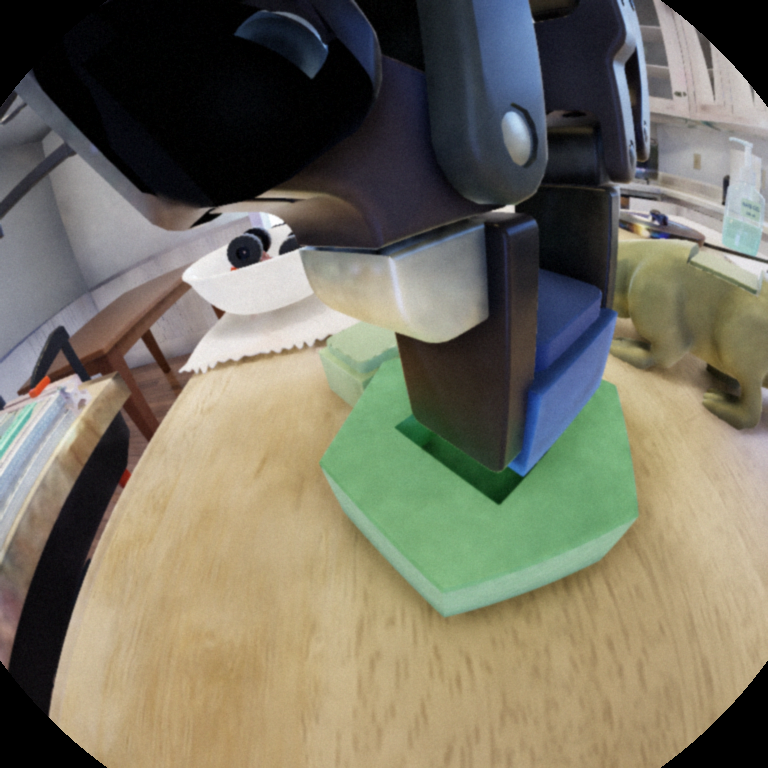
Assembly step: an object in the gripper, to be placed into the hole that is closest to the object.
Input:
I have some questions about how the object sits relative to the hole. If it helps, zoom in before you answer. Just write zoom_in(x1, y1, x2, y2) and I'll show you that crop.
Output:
zoom_in(240, 140, 660, 560)
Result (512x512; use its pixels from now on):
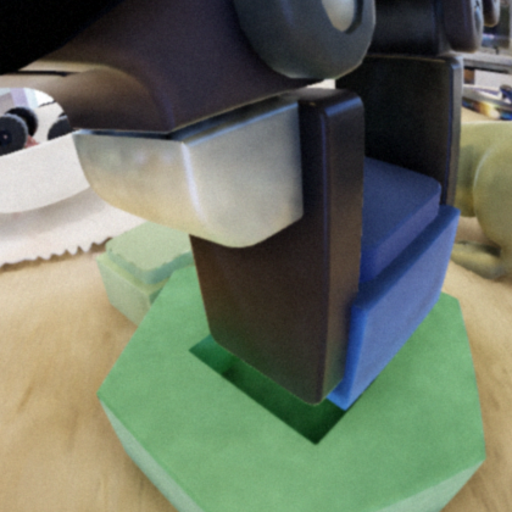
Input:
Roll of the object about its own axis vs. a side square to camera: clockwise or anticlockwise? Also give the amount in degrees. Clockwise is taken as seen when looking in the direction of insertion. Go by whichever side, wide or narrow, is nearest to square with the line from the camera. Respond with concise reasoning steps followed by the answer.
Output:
Across its bottom, its midline runs from (263, 272) to (400, 348)
Square to the camera, that would run from (242, 298) to (411, 314)
So it's rolled about 33° clockwise
Final answer: 33 degrees clockwise
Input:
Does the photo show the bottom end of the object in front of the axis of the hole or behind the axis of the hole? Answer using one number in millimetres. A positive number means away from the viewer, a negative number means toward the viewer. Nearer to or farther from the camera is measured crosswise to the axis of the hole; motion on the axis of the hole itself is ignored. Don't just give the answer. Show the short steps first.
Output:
Bottom at (326, 306), hole at (302, 344)
Gap along the axis ≈ 10.7 mm
Pushed straight in, it lands at (322, 347)
Its miss has a component of 2.1 px toward the viewer
Scale that way ≈ 3.57 px/mm
Offset = 2.1 / 3.57 = 0.6 mm
Final answer: -0.6
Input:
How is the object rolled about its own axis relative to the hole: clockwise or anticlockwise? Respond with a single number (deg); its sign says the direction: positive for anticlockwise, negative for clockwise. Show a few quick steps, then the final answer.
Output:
Across its bottom, its midline runs from (263, 272) to (400, 348)
Matched to the hole, that would run from (262, 273) to (402, 347)
So it's rolled about 2° clockwise
Final answer: -2
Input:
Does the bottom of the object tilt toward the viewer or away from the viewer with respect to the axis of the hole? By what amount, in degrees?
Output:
2 degrees away
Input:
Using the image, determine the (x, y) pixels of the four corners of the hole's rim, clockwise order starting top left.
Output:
(187, 350), (290, 275), (410, 335), (315, 445)
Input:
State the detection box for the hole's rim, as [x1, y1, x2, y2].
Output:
[187, 275, 410, 445]
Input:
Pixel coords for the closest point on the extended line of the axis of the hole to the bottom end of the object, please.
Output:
(304, 302)
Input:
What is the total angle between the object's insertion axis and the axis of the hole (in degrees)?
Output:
2
